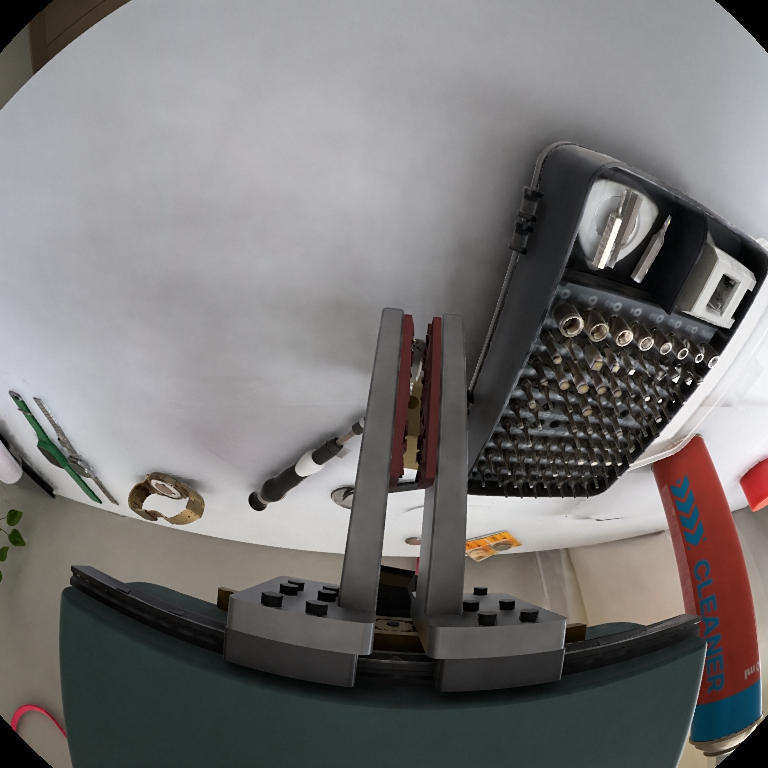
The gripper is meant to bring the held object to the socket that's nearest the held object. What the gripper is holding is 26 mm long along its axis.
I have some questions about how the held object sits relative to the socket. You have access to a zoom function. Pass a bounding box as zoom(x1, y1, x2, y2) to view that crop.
zoom(360, 330, 470, 440)
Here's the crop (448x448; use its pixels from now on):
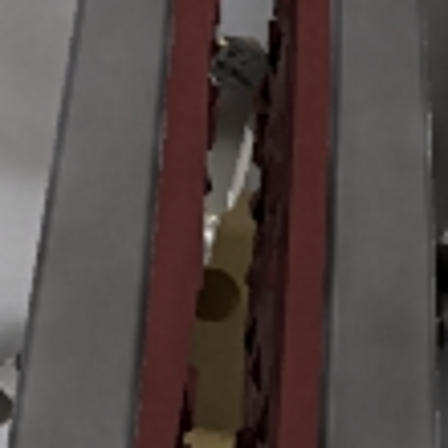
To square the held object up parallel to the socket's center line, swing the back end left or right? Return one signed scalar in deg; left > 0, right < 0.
-3
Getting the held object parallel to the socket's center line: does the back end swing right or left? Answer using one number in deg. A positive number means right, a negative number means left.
+3
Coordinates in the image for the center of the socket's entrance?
(210, 294)
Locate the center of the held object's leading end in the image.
(197, 248)
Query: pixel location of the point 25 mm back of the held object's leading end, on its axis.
(237, 67)
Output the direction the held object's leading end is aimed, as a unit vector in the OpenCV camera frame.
[-0.05, 0.50, 0.87]
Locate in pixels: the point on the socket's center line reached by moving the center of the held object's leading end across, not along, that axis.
(226, 252)
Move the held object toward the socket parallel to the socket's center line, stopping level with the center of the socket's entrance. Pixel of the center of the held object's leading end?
(183, 290)
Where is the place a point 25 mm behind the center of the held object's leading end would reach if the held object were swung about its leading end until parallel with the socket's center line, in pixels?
(258, 68)
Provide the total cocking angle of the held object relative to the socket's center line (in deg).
3°
